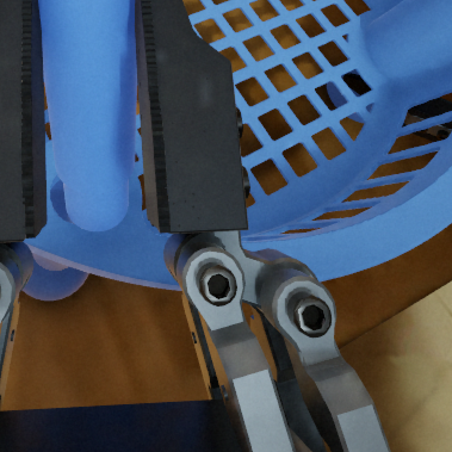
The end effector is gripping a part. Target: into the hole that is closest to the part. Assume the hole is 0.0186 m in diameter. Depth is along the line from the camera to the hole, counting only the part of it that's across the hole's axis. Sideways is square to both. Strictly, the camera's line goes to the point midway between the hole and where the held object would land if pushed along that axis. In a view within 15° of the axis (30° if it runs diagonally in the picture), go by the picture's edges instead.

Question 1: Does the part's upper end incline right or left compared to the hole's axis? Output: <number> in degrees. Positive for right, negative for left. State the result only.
-19

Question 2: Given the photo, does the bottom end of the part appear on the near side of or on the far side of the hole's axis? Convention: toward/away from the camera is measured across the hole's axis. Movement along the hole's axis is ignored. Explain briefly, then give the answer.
Leading end at (97, 205), hole at (80, 193)
Gap along the axis ≈ 8.6 mm
Pushed straight in, it lands at (92, 212)
Its miss has a component of 10.0 px to the near side
Scale that way ≈ 3.26 px/mm
Offset = 10.0 / 3.26 = 3.1 mm
Final answer: Near side

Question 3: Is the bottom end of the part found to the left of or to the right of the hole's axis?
Right

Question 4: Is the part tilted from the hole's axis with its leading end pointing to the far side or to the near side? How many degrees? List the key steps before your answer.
Leading end at (97, 205)
50 mm back along its center line: (90, 77)
If it were straight, that would be at (136, 143)
The difference has a component of 41.6 px to the far side
At about 4.11 px/mm, that's 41.6 / 4.11 = 10.1 mm
Its upper end leans asin(10.1 / 50) = 12° that way, so its leading end points to the near side
Final answer: 12° to the near side

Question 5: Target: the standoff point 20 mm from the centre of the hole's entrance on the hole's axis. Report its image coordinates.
(90, 173)

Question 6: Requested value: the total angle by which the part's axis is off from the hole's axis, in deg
22
